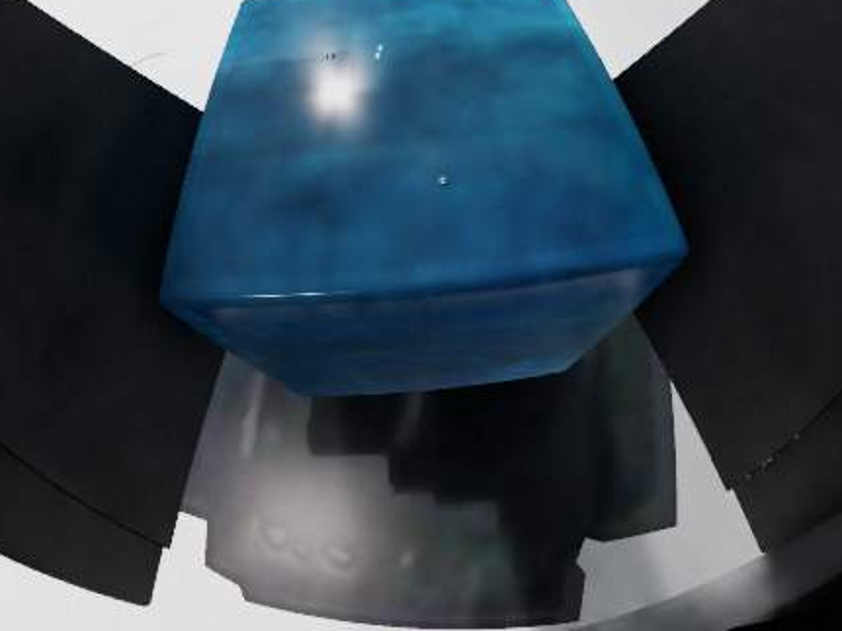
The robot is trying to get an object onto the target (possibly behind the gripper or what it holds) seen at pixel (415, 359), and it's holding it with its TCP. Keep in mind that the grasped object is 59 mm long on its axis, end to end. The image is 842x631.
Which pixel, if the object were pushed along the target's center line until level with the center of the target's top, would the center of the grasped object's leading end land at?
(422, 293)
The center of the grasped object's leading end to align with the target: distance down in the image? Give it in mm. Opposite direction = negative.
18.6
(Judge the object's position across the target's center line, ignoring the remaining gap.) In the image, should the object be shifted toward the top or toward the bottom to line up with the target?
Toward the bottom
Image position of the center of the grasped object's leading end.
(421, 269)
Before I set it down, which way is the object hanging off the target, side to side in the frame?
Right
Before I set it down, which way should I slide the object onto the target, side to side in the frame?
Left
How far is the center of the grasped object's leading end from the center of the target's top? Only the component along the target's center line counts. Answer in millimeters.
Hard to tell from nearly end-on: roughly 10 to 23 mm. A look from the side would help.
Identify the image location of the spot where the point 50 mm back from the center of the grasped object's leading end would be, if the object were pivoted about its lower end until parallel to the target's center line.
(413, 148)
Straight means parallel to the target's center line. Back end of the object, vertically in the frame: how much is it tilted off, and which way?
5°, up
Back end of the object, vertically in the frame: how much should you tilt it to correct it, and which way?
5°, down
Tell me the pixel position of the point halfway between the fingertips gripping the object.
(408, 160)
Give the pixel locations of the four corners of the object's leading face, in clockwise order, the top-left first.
(306, 180), (516, 161), (565, 371), (298, 397)
